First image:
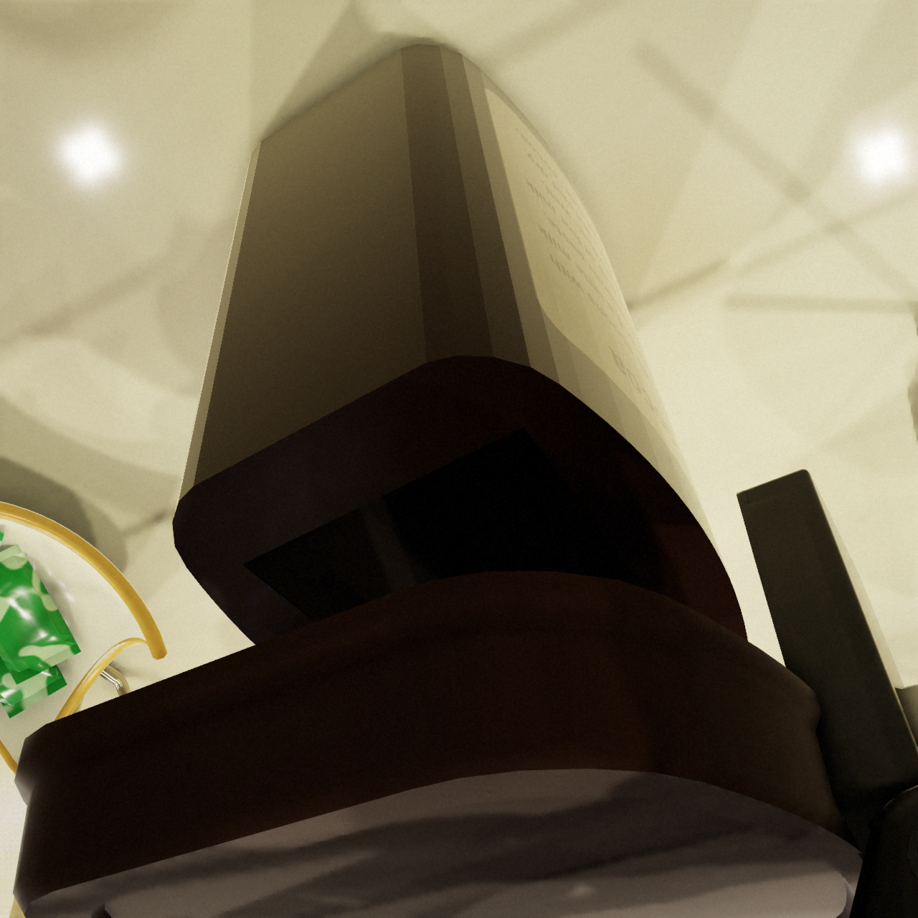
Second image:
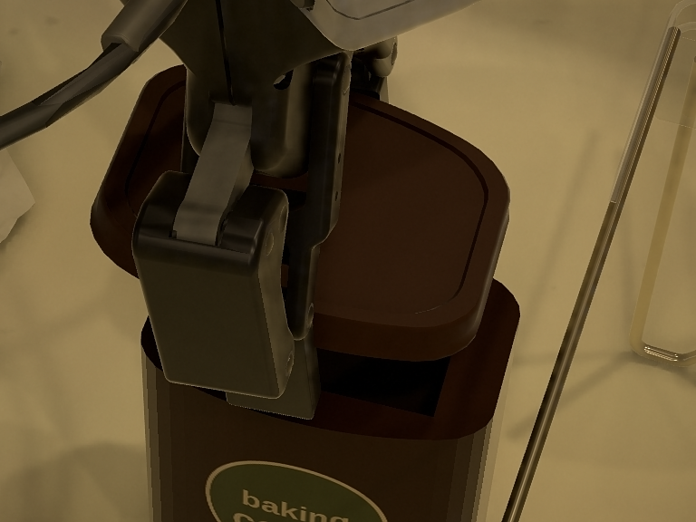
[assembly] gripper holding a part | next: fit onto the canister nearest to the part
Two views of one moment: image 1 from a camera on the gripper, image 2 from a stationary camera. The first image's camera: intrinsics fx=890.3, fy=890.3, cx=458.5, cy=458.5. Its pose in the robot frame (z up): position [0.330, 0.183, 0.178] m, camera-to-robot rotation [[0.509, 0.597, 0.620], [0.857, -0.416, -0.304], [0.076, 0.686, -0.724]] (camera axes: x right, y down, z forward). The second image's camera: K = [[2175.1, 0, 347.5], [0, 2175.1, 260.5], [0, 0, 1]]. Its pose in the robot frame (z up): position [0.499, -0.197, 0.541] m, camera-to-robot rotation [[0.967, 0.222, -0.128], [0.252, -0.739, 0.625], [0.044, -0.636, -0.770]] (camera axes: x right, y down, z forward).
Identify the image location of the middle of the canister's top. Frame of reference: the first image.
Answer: (497, 622)
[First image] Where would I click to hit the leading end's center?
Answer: (519, 807)
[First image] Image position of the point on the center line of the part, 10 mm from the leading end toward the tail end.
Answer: (532, 905)
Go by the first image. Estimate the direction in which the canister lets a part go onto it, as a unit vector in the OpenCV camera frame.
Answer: [-0.08, -0.69, 0.72]
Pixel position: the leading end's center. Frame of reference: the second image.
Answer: (302, 219)
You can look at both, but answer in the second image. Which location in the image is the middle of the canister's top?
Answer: (332, 324)
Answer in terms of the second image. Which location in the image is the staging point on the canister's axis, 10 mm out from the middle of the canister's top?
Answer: (333, 299)
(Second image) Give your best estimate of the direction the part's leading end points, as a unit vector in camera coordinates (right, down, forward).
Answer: [-0.15, 0.55, 0.82]
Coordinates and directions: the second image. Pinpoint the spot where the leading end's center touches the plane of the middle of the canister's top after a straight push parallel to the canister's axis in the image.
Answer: (298, 302)
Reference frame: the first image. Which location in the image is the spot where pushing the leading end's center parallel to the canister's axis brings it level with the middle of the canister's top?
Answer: (489, 575)
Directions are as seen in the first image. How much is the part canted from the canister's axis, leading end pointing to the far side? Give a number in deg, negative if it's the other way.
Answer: -8
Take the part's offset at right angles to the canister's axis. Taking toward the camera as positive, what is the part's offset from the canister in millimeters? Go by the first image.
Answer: 10.9 mm
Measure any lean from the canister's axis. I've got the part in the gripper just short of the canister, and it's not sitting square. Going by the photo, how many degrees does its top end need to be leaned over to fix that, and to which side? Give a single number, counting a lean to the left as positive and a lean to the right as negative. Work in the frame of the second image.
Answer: 6°
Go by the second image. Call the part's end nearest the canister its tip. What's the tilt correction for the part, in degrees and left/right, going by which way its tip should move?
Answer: 6° right
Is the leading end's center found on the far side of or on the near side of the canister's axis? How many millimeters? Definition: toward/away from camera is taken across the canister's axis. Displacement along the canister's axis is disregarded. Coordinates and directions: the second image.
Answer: Far side, 6.4 mm
